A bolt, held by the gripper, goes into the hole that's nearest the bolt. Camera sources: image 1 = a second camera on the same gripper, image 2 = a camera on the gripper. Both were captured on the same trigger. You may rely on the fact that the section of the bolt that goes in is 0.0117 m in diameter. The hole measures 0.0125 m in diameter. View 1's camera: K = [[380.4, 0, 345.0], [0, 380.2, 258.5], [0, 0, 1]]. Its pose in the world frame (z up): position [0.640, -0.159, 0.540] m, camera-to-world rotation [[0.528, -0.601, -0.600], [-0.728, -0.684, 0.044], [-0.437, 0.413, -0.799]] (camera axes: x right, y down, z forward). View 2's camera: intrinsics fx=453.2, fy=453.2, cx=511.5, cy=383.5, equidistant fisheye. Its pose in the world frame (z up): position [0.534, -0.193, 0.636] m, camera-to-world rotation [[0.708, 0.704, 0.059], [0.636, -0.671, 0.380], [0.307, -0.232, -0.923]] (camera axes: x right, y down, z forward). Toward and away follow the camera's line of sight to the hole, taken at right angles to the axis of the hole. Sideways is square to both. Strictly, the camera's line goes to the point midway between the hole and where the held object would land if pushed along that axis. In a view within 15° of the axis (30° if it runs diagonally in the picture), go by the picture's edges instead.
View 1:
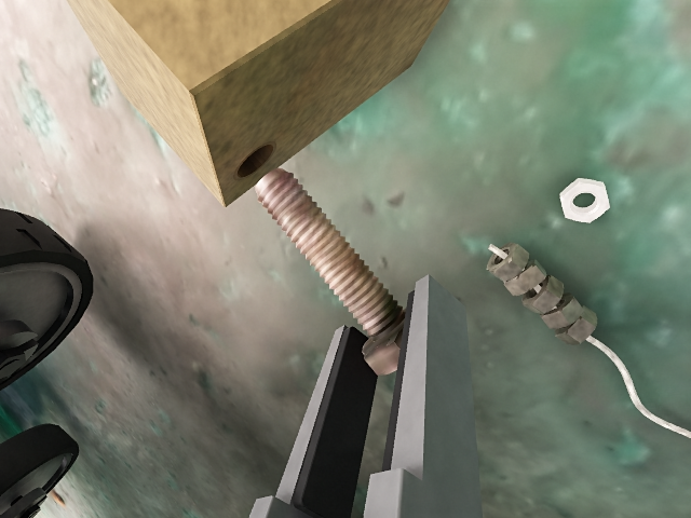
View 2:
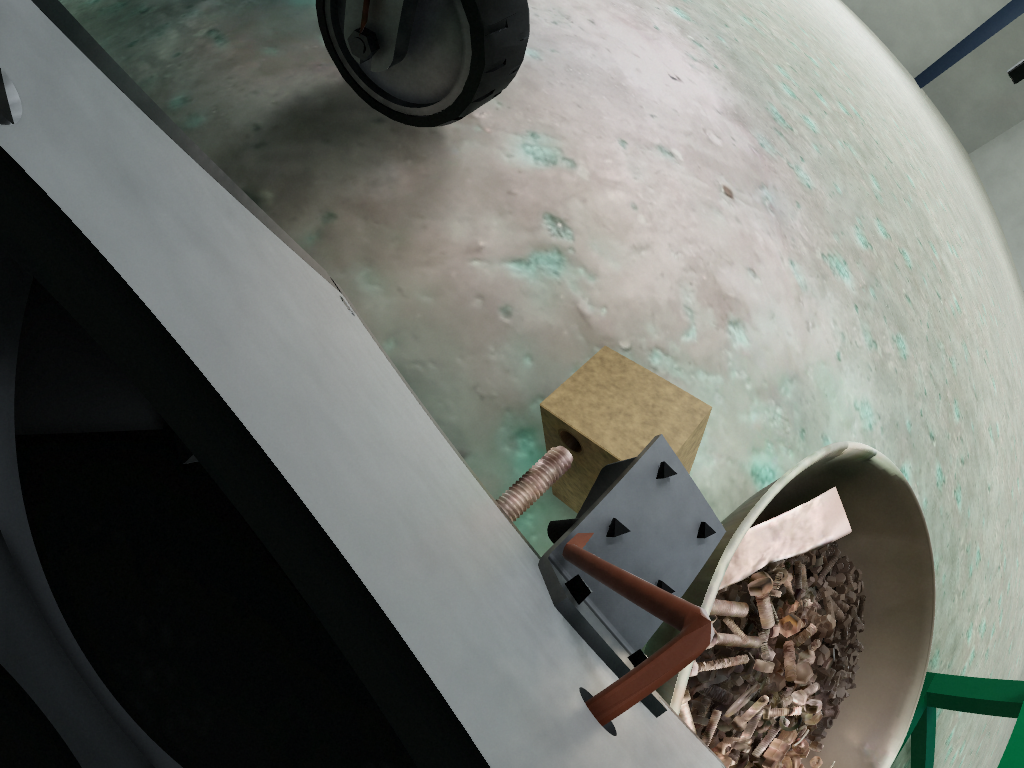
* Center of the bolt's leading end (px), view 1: x=268, y=179
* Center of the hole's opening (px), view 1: x=255, y=161
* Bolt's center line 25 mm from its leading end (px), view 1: x=329, y=253
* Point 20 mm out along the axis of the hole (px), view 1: x=305, y=217
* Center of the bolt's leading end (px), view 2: x=565, y=453
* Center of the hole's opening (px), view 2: x=570, y=441
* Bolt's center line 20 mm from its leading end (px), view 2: x=533, y=484
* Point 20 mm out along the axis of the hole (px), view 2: x=539, y=472
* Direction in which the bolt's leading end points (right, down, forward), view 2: [0.70, -0.57, 0.43]
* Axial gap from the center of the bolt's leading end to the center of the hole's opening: 7 mm
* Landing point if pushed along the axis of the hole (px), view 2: x=575, y=443
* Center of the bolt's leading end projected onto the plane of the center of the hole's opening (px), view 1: x=251, y=159
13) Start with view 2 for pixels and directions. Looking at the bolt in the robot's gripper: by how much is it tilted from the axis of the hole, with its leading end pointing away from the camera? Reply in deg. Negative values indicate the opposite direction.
3
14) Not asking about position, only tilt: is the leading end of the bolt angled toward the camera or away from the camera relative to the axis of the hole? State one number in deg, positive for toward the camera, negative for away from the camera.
-3
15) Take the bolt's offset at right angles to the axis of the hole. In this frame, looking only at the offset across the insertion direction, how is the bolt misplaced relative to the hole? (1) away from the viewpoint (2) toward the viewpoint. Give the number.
2
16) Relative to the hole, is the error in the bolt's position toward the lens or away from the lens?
Toward the lens
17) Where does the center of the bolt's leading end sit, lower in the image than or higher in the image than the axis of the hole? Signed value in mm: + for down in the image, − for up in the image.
2
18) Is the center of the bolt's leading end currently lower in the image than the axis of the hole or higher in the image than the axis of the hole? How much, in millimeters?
2 mm lower
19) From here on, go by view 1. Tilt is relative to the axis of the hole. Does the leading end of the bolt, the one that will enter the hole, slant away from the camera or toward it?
away
